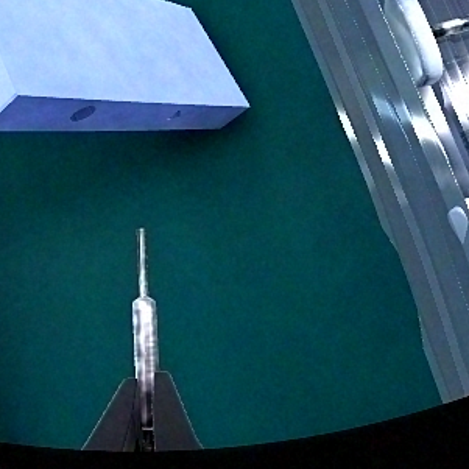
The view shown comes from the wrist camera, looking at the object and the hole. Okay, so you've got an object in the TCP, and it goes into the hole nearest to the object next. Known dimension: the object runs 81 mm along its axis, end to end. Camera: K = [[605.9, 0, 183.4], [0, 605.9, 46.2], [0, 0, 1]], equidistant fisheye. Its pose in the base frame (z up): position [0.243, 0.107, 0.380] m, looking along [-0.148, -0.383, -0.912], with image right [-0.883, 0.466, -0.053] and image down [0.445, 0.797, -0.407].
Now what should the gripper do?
Tilt the object's rear end 25° right, pivoting on its leading end. Then push it straight in.
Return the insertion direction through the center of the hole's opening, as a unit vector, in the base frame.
[0.00, -1.00, 0.00]
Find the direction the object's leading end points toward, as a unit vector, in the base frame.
[-0.41, -0.91, -0.05]
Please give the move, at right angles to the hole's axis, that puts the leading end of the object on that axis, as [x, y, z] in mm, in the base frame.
[0.2, 0.0, 0.2]
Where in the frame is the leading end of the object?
(141, 227)
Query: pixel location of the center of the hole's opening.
(83, 113)
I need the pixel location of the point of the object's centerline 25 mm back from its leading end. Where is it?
(145, 325)
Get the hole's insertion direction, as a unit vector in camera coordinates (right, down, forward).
[-0.47, -0.80, 0.38]
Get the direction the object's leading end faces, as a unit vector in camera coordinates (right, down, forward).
[-0.06, -0.89, 0.46]
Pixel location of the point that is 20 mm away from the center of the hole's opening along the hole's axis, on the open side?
(114, 178)
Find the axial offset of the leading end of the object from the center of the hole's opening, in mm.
35
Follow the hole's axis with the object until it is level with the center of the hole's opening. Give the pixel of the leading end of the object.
(83, 113)
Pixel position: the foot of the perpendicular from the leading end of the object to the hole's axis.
(140, 227)
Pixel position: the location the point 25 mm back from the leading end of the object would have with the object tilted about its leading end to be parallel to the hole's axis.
(187, 314)
